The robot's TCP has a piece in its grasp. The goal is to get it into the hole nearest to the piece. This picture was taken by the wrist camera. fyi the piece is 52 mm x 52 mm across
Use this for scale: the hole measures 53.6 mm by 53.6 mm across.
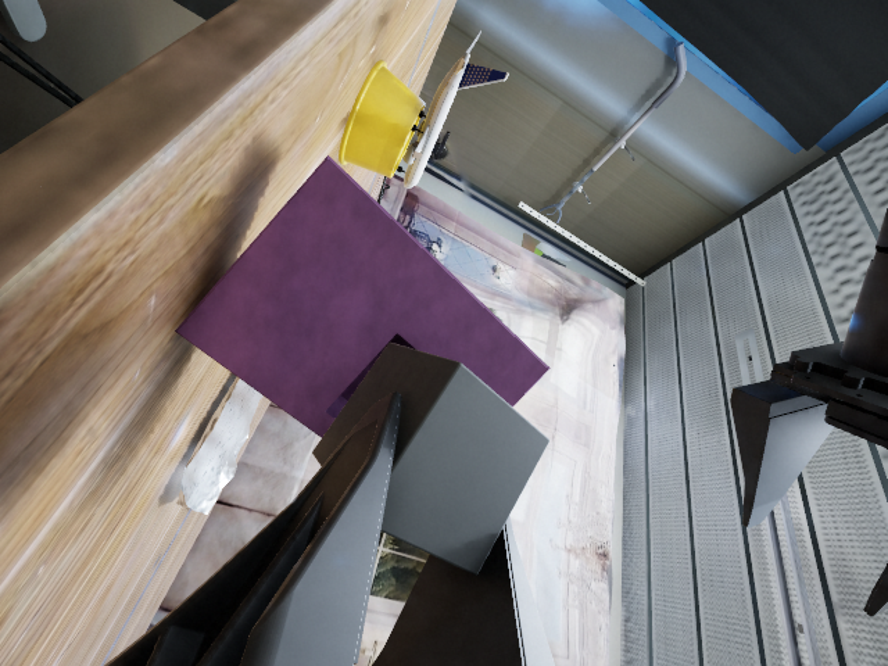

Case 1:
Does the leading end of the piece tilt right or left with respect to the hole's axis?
left

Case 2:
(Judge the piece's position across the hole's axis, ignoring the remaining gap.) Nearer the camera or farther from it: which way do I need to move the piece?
Farther from it.

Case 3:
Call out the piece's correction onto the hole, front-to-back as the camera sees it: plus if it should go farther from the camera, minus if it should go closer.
+4.9 mm

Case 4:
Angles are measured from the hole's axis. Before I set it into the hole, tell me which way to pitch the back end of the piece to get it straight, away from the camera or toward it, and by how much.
Away from the camera by 4°

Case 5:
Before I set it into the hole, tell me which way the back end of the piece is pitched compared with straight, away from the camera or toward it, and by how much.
Toward the camera by 4°

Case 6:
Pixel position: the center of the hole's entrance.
(401, 405)

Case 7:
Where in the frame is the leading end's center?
(398, 425)

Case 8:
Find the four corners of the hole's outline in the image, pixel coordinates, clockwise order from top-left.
(397, 332), (473, 399), (404, 471), (325, 411)

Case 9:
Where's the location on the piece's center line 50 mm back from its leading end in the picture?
(465, 472)

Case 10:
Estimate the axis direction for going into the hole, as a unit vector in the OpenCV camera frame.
[-0.14, -0.22, 0.97]

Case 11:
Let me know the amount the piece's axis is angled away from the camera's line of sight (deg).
32 deg

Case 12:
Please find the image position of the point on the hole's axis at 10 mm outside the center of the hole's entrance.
(402, 413)

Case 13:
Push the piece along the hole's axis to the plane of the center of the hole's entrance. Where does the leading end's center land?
(396, 396)

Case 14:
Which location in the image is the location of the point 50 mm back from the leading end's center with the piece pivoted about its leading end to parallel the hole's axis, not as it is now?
(403, 498)
